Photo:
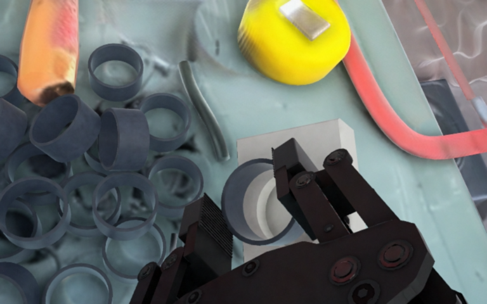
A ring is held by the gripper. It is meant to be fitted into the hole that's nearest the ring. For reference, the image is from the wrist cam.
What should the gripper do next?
Shift the ring 3.1 mm further from the camera. Then push it straight in.
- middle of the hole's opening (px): [291, 209]
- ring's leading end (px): [275, 204]
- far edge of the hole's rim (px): [257, 201]
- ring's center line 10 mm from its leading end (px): [263, 202]
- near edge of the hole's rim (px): [328, 217]
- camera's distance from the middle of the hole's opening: 19.8 cm
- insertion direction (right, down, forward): [0.47, 0.19, 0.86]
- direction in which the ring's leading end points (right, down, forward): [0.45, 0.18, 0.87]
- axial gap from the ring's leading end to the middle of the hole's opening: 23.5 mm
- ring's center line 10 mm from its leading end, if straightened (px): [263, 202]
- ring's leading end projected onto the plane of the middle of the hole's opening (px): [298, 210]
